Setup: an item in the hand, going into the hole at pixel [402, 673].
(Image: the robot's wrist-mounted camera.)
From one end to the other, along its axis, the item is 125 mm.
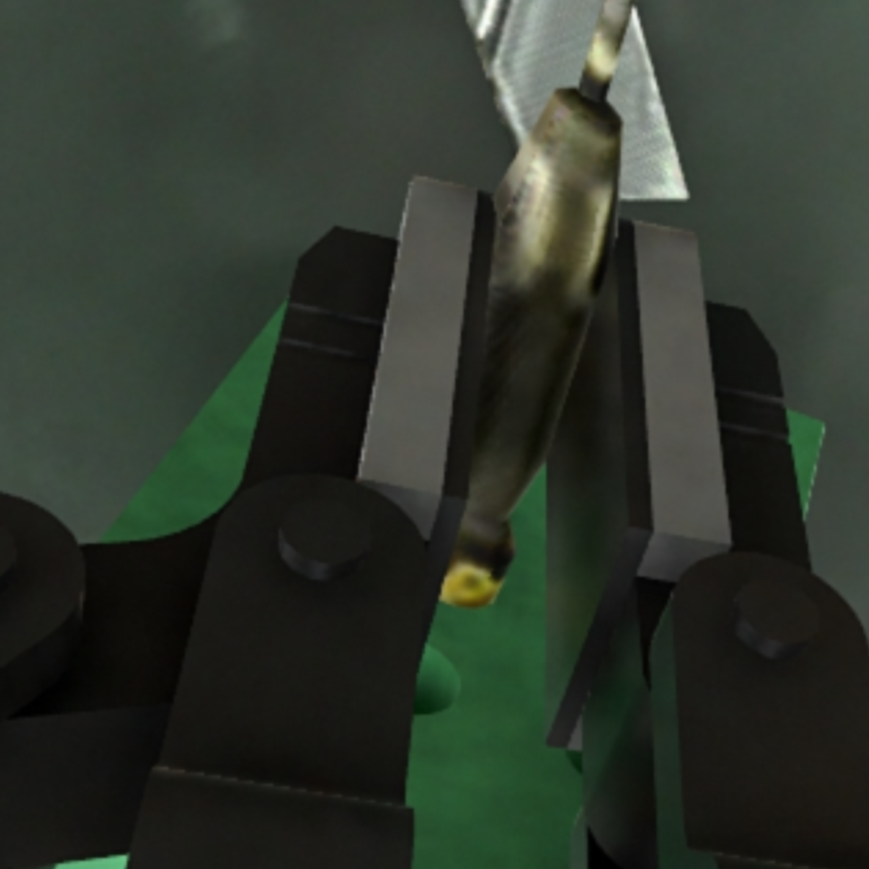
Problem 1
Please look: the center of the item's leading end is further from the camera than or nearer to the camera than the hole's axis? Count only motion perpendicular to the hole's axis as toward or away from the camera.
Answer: further

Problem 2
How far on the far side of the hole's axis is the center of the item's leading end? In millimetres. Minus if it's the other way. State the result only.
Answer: 7.8

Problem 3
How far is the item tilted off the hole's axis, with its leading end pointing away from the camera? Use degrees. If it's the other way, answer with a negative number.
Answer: 2

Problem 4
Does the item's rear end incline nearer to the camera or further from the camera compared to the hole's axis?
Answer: nearer

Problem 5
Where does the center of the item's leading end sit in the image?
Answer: (451, 582)

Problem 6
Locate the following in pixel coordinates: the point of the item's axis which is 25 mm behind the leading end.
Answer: (510, 374)

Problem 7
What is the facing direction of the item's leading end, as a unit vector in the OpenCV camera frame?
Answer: [-0.22, 0.74, 0.64]

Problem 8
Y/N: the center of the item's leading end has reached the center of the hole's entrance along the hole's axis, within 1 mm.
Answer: no

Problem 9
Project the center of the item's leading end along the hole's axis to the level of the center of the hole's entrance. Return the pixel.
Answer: (440, 619)
